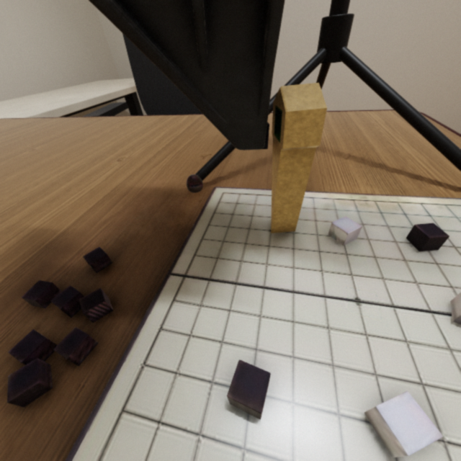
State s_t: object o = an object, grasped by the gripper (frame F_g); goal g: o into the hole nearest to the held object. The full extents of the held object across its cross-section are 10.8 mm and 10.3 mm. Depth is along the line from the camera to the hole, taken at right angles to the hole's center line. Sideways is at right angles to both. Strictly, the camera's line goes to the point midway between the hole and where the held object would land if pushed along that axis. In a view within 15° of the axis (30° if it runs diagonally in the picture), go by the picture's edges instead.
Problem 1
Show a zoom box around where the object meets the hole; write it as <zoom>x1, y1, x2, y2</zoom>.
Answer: <zoom>220, 90, 320, 190</zoom>
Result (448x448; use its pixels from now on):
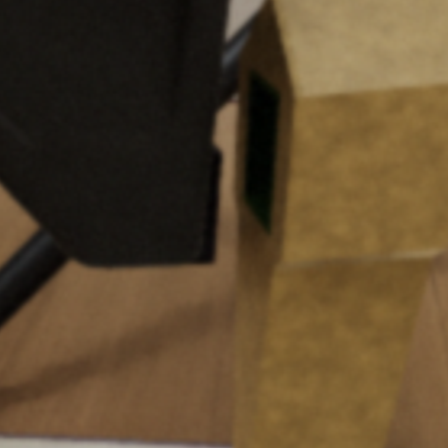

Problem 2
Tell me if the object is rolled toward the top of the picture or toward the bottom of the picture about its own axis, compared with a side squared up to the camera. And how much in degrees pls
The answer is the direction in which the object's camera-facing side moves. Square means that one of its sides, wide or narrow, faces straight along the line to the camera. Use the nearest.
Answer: 15.4 degrees down

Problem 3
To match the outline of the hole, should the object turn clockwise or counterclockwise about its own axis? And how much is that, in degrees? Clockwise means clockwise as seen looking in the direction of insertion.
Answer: 0.2 degrees clockwise

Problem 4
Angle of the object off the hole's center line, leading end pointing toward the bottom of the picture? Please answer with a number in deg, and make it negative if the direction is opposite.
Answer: 2.0
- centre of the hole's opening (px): (259, 151)
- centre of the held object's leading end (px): (209, 194)
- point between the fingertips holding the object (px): (127, 245)
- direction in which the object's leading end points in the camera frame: [1.00, -0.06, 0.01]
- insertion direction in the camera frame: [1.00, -0.09, -0.01]
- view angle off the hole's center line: 77.2 degrees
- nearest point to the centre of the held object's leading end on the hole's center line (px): (215, 155)
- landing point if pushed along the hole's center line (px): (252, 191)
